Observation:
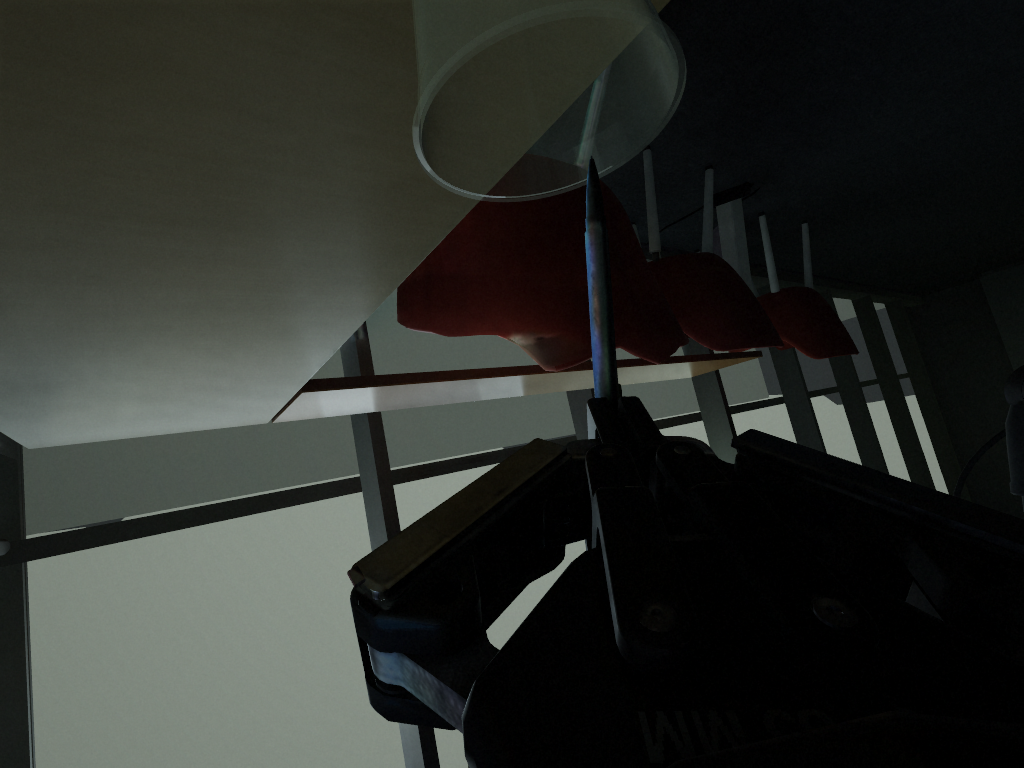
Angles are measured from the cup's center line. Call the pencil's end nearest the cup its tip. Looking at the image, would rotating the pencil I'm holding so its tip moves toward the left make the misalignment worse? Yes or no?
No

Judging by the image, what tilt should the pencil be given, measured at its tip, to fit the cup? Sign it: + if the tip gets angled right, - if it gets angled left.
-10°

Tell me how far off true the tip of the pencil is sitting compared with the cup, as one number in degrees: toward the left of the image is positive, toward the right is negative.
-10°

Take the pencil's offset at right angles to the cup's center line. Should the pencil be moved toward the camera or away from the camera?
toward the camera

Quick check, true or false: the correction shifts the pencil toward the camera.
True

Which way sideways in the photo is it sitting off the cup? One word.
right
